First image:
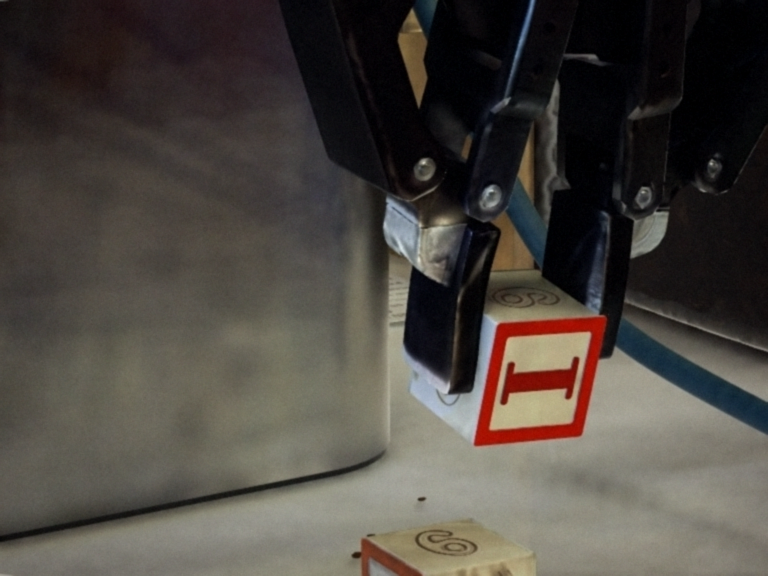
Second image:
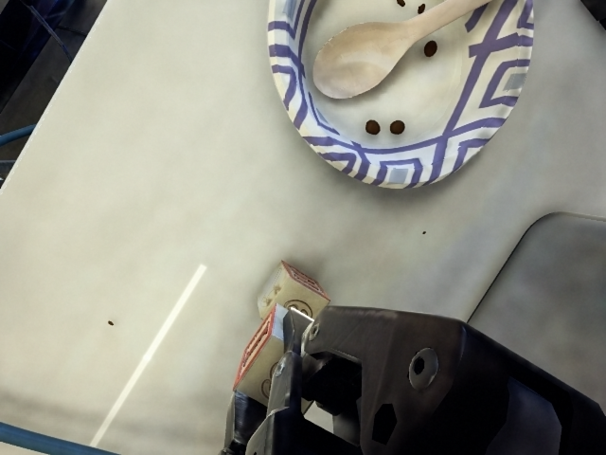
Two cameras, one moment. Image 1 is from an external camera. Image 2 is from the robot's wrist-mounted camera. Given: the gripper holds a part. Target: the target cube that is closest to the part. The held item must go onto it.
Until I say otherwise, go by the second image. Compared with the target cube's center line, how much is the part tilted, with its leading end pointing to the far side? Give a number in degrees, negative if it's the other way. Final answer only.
5
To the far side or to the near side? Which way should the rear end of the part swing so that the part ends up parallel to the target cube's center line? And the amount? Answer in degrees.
5 degrees to the far side
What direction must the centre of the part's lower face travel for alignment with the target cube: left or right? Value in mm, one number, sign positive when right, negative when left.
11
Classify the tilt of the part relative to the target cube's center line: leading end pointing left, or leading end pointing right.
right
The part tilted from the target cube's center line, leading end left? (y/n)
no
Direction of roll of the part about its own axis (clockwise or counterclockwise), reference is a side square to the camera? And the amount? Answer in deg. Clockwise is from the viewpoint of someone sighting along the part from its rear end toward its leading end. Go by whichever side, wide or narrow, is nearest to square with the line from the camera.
31 degrees clockwise
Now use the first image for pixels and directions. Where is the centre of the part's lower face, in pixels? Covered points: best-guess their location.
[493, 414]
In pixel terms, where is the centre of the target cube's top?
[447, 544]
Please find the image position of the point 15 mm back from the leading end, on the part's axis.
[504, 354]
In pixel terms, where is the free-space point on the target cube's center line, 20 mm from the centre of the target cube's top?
[447, 462]
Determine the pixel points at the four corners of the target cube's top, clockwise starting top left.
[359, 536], [471, 516], [537, 553], [422, 575]
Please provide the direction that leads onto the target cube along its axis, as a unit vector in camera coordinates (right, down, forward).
[0.01, 0.97, 0.23]
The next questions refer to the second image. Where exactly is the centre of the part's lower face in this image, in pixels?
[286, 342]
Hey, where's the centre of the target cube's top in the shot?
[296, 309]
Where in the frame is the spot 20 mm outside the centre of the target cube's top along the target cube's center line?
[304, 326]
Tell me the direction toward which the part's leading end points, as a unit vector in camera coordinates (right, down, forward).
[-0.02, -0.18, 0.98]
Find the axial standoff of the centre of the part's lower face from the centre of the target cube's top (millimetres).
33
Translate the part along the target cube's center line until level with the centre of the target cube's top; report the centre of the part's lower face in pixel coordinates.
[277, 312]
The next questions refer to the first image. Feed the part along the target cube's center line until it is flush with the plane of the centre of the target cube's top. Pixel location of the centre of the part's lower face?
[493, 551]
